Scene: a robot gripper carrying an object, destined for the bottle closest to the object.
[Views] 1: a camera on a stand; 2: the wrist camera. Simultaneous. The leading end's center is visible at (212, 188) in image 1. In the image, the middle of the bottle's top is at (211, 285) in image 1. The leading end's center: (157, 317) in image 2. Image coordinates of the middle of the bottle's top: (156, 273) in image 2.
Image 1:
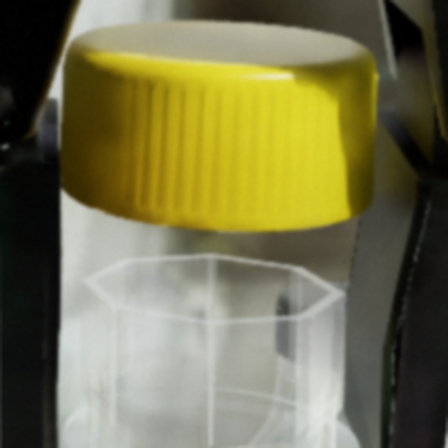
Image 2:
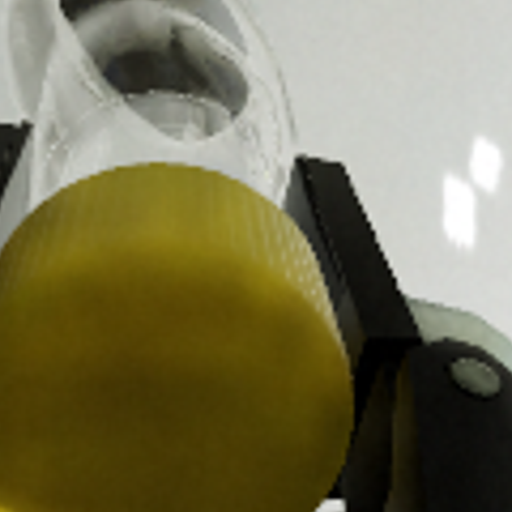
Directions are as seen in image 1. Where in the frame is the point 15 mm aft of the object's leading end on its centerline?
(217, 57)
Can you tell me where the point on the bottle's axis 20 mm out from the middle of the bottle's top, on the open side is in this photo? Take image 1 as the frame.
(214, 110)
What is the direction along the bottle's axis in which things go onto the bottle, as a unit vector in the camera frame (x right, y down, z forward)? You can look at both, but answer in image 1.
[0.00, 1.00, 0.09]
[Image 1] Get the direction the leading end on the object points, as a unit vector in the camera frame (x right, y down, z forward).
[-0.01, 0.99, 0.15]
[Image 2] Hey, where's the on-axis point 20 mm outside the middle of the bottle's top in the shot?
(154, 377)
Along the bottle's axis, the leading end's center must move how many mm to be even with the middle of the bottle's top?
11.1 mm
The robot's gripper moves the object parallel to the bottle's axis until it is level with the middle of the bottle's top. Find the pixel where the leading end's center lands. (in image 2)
(158, 267)
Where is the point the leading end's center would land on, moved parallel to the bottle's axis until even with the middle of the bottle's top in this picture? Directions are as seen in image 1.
(211, 283)
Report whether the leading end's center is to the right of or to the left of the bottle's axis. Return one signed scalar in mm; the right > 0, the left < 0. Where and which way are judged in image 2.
+0.2
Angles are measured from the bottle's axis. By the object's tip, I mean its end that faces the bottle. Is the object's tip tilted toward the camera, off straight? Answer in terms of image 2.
Yes.
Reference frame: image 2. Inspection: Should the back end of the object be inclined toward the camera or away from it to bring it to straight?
The back end should be inclined 4° toward the camera.
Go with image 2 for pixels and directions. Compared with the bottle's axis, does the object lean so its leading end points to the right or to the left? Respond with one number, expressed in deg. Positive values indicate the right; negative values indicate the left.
0
